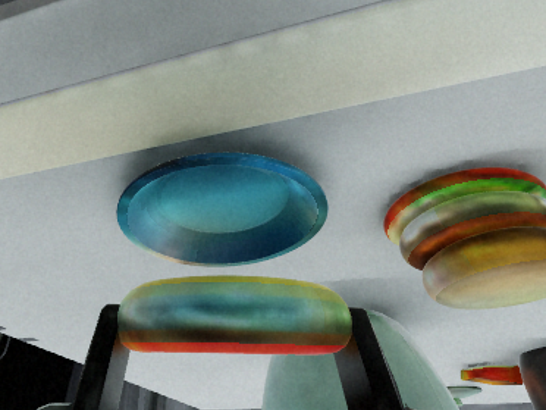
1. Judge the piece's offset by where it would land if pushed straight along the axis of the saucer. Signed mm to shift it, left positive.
4.3 mm
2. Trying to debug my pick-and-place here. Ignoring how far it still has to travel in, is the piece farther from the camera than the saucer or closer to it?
Closer
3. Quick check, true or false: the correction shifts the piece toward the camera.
False
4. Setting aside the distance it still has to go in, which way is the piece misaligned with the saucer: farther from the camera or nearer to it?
Nearer
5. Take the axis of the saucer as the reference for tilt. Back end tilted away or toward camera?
away
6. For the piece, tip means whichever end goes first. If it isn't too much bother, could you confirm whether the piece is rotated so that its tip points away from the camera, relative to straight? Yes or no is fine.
No
